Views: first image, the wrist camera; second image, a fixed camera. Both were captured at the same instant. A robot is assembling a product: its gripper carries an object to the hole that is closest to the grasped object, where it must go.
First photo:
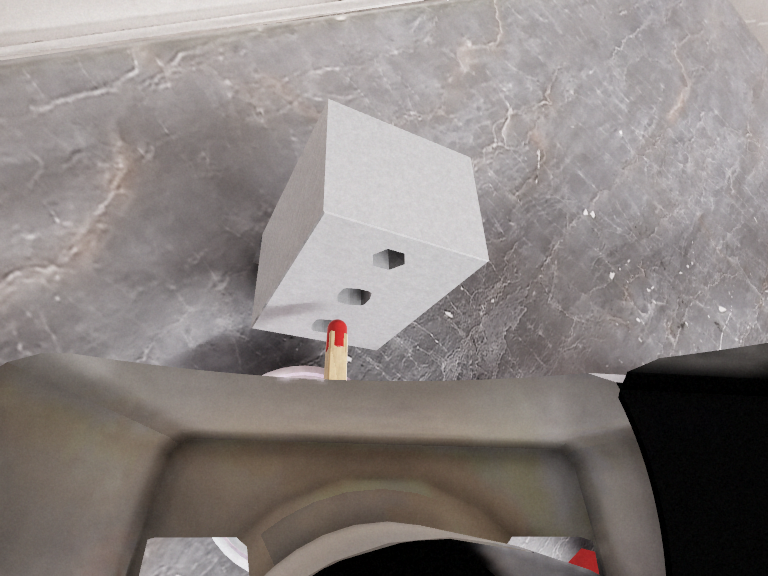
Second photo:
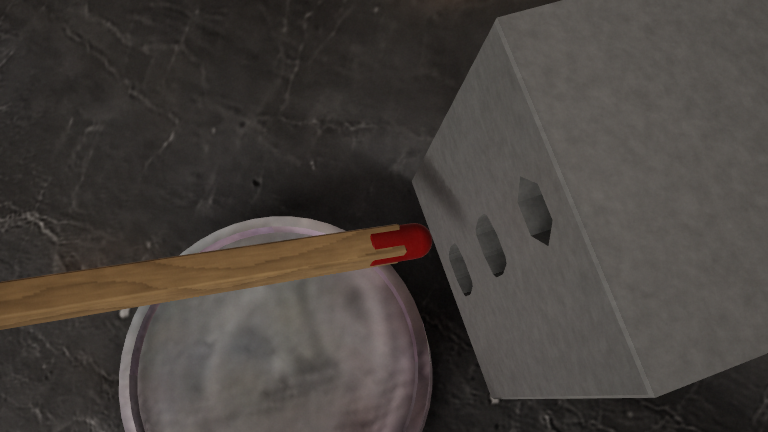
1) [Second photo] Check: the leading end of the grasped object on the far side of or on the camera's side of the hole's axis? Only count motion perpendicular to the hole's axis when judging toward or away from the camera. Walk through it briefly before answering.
The second photo: leading end at (430, 238), hole at (490, 245)
The first photo: leading end at (337, 321), hole at (353, 297)
Let g be the gap along the axis, d the offset away from the second photo's camera, and s the offset downward in the second photo
s ≈ -5.2 mm
In the second photo it looks 10.9 mm out along the axis: 0.95 g + 0.31 d + 0.01 s = 10.9
In the first photo it looks -5.9 mm across the axis (right is positive): -0.54 d + 0.84 s = -5.9
Solving: g = 10.6 mm, d = 2.8 mm
Answer: Far side

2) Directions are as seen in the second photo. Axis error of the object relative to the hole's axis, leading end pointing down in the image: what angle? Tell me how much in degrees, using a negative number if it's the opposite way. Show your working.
Leading end at (430, 238)
50 mm back along its center line: (177, 278)
If it were straight, that would be at (186, 317)
The difference has a component of 37.7 px up in the image
At about 5.45 px/mm, that's 37.7 / 5.45 = 6.9 mm
Its tail end leans asin(6.9 / 50) = 8° that way, so its leading end points down in the image
Answer: 8

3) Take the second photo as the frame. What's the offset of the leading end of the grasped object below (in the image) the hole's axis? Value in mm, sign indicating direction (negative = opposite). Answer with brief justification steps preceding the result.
Leading end at (430, 238), hole at (490, 245)
Gap along the axis ≈ 10.6 mm
Pushed straight in, it lands at (478, 222)
Its miss has a component of 25.7 px up in the image
Scale that way ≈ 4.92 px/mm
Offset = 25.7 / 4.92 = 5.2 mm
Answer: -5.2

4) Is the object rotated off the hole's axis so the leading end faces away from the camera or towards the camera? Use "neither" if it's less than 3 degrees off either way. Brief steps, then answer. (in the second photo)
If it were straight, the object would be seen about 76° from end-on
It's seen about 65° from end-on
Its tail end leans 76 - 65 = 11° towards the camera, so its leading end points away from the camera
Answer: Away
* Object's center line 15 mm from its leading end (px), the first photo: (336, 354)
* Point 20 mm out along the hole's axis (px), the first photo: (353, 345)
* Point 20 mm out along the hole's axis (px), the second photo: (397, 276)
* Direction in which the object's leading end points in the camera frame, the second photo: [0.92, -0.13, 0.37]
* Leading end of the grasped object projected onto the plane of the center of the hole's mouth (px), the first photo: (338, 296)

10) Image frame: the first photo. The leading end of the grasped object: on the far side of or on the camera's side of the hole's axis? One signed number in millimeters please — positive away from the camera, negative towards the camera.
-0.4

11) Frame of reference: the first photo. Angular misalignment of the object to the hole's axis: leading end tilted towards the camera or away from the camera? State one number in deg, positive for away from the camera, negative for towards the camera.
14
